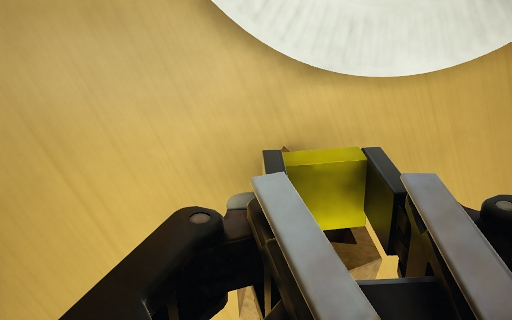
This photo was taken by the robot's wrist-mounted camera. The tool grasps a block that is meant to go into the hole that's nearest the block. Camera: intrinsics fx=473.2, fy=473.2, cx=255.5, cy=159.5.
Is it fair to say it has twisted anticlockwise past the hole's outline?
Yes
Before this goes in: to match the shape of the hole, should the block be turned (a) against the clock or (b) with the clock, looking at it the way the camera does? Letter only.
b
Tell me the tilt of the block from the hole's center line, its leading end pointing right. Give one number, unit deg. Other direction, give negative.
12
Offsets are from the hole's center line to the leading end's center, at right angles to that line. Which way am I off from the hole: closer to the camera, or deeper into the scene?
Closer to the camera.
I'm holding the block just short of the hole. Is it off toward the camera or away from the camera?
It's off toward the camera.
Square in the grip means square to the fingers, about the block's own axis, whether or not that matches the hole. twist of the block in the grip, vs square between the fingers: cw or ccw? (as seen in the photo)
ccw
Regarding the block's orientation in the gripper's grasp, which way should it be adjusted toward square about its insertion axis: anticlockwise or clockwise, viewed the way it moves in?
Clockwise
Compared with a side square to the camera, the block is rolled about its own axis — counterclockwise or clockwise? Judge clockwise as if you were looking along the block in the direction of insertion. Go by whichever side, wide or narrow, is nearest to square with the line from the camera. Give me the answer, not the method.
counterclockwise
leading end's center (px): (318, 222)
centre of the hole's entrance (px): (313, 230)
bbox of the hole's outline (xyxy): [269, 216, 357, 244]
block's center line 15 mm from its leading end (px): (320, 186)
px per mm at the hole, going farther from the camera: 1.4
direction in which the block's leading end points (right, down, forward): [0.02, 0.91, 0.40]
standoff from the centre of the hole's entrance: 9.0 mm
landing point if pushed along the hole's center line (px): (313, 241)
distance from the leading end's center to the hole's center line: 8.0 mm
